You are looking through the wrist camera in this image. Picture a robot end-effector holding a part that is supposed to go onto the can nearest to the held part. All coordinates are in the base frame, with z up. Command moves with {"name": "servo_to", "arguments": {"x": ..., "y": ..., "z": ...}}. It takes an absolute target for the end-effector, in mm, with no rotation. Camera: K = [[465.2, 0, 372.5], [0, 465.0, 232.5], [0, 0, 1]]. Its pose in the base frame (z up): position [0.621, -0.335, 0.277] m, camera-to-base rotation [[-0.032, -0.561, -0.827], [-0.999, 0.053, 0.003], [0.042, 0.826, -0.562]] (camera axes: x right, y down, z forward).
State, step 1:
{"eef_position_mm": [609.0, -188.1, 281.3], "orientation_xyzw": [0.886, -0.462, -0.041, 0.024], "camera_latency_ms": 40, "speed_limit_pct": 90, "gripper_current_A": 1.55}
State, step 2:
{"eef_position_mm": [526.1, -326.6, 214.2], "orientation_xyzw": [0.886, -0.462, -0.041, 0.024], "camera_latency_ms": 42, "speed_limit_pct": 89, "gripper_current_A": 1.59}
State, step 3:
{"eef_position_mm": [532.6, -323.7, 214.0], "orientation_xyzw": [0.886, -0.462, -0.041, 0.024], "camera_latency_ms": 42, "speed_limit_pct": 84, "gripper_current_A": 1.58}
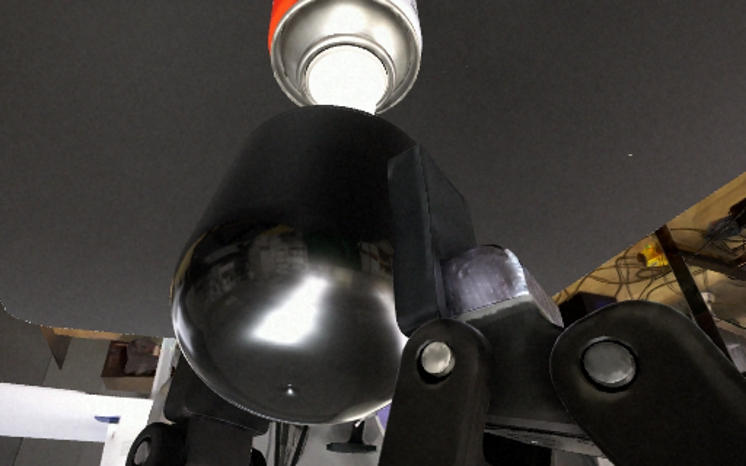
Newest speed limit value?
84%
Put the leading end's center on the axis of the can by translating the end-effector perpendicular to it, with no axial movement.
{"name": "servo_to", "arguments": {"x": 527.4, "y": -326.6, "z": 214.0}}
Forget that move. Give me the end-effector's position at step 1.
[609.0, -188.1, 281.3]
